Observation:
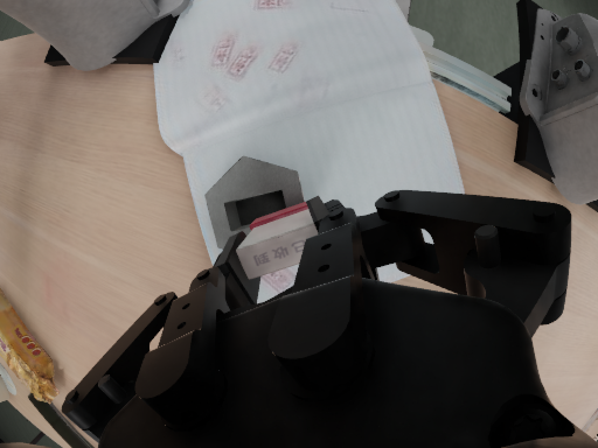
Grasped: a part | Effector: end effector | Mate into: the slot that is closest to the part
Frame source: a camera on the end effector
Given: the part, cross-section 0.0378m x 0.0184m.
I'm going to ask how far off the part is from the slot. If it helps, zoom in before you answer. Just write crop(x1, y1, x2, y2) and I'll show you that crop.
crop(220, 120, 410, 310)
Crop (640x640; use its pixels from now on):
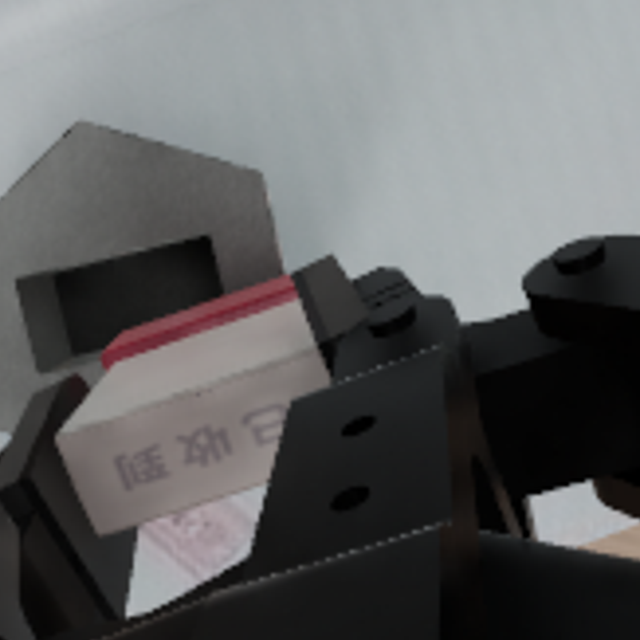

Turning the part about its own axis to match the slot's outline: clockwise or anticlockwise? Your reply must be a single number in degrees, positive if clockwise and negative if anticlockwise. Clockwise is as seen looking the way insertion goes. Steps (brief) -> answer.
Across its leading end, its midline runs from (135, 378) to (327, 313)
Matched to the slot, that would run from (132, 368) to (329, 323)
So it's rolled about 6° anticlockwise
Final answer: 6

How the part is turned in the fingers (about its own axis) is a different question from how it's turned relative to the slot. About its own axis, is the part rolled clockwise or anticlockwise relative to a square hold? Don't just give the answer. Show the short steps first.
Across its leading end, its midline runs from (135, 378) to (327, 313)
Square in the fingers, that would run from (139, 388) to (323, 303)
So it's rolled about 6° clockwise
Final answer: Clockwise

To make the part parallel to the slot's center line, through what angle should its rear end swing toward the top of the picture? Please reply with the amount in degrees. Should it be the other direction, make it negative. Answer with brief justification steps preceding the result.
Leading end at (230, 346)
50 mm back along its center line: (212, 414)
If it were straight, that would be at (204, 388)
The difference has a component of 26.5 px toward the bottom of the picture
At about 7.41 px/mm, that's 26.5 / 7.41 = 3.6 mm
Its rear end leans asin(3.6 / 50) = 4° that way, so its leading end points toward the top of the picture
Final answer: 4

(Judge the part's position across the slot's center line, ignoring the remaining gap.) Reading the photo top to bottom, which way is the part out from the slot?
Toward the bottom

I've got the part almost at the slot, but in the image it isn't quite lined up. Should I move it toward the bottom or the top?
top

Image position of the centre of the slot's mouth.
(121, 303)

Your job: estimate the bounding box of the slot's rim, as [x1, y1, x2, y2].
[13, 229, 232, 375]

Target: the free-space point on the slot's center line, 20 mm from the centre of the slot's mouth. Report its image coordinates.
(99, 312)

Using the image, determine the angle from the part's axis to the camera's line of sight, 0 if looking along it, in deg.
11 degrees

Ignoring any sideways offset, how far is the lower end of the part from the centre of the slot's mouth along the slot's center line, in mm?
Unclear when looking along the axis: about 0 to 7 mm. A side view would help.

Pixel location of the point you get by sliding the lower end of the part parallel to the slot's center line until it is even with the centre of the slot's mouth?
(230, 345)

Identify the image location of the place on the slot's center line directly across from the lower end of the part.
(119, 304)
